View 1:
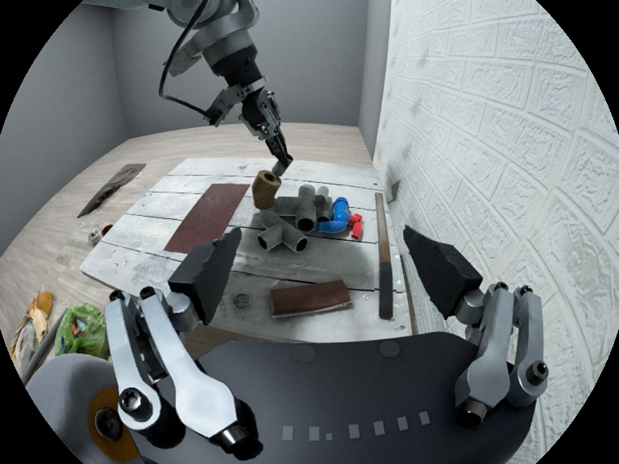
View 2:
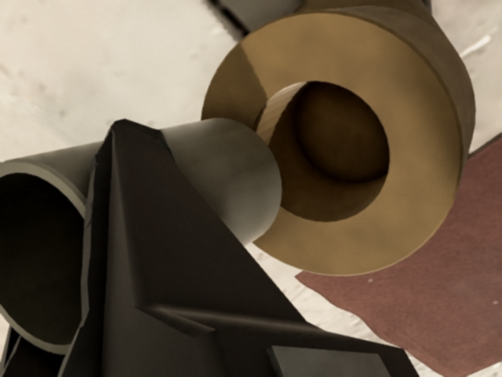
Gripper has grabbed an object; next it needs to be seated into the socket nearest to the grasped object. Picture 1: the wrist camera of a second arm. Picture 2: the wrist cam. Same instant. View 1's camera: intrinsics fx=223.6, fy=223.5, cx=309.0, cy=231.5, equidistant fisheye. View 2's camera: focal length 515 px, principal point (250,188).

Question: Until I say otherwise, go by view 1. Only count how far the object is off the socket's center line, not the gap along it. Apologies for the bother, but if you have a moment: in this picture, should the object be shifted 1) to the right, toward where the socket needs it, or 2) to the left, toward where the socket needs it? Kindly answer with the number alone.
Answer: 2
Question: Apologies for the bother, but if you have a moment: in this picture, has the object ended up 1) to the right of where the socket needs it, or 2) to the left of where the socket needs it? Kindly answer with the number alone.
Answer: 1
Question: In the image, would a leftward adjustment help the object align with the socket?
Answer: Yes
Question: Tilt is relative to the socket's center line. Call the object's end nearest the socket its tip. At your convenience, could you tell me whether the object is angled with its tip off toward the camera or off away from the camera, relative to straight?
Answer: Away
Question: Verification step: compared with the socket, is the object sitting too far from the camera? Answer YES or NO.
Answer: YES
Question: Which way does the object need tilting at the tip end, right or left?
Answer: Right
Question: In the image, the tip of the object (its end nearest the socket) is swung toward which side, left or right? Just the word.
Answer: left
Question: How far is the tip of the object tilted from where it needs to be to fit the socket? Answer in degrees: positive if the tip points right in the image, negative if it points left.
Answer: -6°
